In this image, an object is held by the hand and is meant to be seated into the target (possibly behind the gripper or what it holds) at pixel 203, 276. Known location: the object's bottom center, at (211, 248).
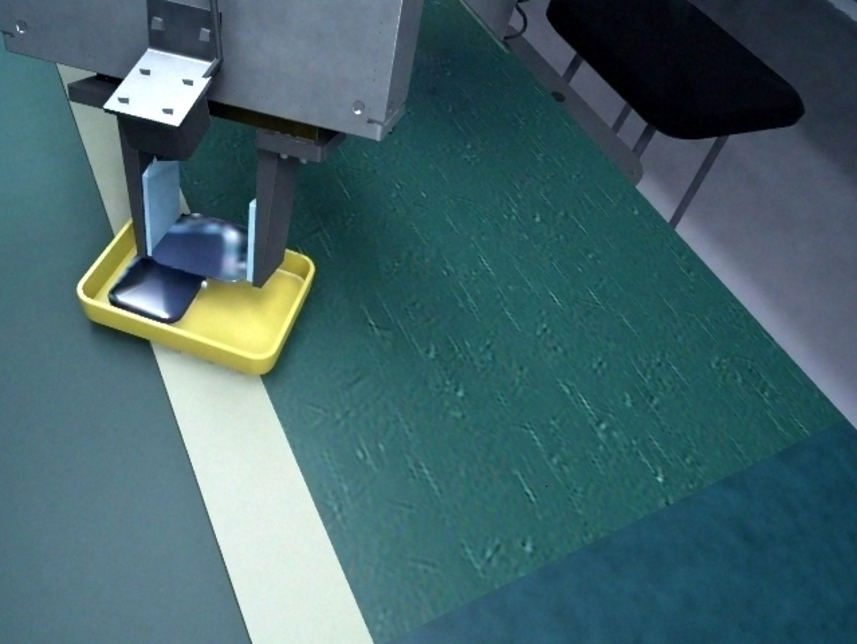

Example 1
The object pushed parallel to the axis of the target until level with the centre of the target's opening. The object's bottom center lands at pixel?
(212, 264)
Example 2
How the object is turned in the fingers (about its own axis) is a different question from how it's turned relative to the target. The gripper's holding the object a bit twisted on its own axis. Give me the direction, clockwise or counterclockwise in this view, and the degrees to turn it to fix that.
Counterclockwise, 2°
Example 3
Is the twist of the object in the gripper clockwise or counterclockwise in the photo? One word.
clockwise
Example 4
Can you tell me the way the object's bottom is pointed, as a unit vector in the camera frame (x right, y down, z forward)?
[-0.09, 0.62, 0.78]
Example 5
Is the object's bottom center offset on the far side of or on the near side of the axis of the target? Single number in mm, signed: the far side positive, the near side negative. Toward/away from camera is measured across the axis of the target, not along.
8.1
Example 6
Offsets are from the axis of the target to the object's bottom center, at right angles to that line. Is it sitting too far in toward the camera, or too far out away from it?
Too far out away from it
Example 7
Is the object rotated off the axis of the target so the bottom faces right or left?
Right
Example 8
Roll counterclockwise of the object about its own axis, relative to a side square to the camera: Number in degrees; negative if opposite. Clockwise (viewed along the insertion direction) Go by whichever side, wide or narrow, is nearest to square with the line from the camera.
-33
